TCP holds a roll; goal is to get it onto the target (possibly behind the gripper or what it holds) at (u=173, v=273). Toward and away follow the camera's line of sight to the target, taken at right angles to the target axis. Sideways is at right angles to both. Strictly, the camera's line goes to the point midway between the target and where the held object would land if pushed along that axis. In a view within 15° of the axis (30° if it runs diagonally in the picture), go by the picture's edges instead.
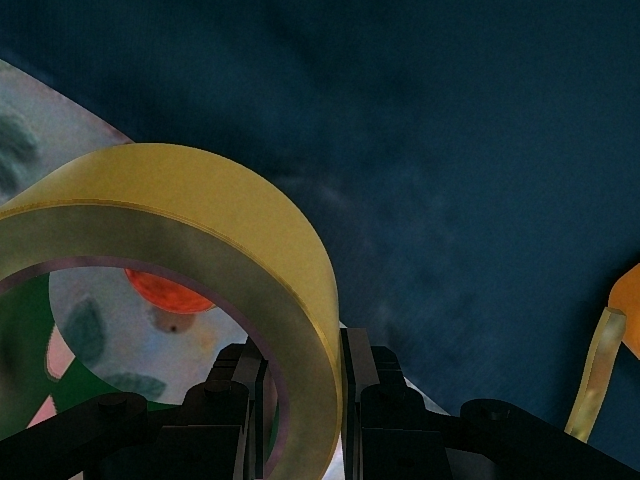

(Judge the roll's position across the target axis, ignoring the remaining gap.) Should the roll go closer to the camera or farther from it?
Closer

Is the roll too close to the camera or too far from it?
Too far

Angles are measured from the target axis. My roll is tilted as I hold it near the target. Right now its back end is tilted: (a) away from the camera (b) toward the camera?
a

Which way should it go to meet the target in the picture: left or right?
Left
